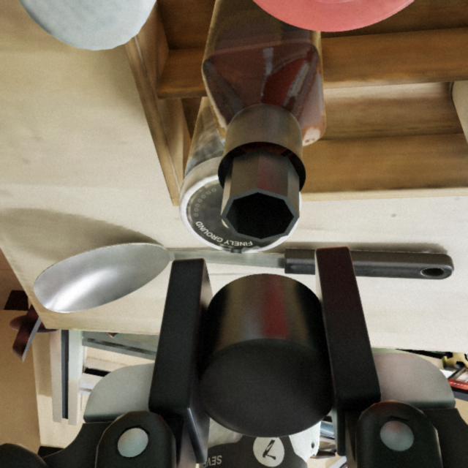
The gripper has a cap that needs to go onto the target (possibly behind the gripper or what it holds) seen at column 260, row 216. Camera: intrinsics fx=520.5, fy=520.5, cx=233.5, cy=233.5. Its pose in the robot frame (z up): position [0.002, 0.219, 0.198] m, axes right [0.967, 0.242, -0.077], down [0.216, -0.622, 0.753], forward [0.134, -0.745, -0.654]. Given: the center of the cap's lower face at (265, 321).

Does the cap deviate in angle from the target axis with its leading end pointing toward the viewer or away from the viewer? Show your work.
If it were straight, the cap would be seen about 58° from end-on
It's seen about 42° from end-on
Its rear end leans 58 - 42 = 16° toward the viewer, so its leading end points away from the viewer
So: away
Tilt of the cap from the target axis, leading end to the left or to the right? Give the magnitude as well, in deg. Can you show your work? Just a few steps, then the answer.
Leading end at (265, 321)
20 mm back along its center line: (265, 393)
If it were straight, that would be at (261, 410)
The difference has a component of 3.4 px to the right
At about 5.26 px/mm, that's 3.4 / 5.26 = 0.6 mm
Its rear end leans asin(0.6 / 20) = 2° that way, so its leading end points to the left
So: left, 2°
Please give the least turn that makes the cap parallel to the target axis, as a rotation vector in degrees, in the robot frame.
[17, 2, 0]
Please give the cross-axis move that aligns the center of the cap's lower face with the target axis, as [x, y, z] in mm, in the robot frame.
[-1.0, -6.3, 0.0]
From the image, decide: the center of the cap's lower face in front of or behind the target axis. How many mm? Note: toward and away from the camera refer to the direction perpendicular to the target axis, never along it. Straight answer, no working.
in front, 5.9 mm
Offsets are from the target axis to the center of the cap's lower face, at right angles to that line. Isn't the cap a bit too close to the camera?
Yes
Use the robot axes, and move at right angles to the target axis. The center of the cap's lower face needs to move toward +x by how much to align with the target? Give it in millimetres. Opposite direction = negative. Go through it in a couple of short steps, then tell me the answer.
Move to the right ≈ -2.6 mm, along [0.97, 0.25, 0.00]
Move away from the viewer ≈ 5.9 mm, along [0.25, -0.97, 0.00]
x: -2.6 × 0.97 + 5.9 × 0.25 = -1.0 mm
So: -1.0
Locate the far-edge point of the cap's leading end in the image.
(263, 363)
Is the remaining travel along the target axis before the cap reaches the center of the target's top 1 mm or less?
no
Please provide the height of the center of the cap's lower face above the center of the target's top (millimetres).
36.6 mm
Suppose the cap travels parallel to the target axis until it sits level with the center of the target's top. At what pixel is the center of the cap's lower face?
(270, 202)
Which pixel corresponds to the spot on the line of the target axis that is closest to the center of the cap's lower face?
(252, 334)
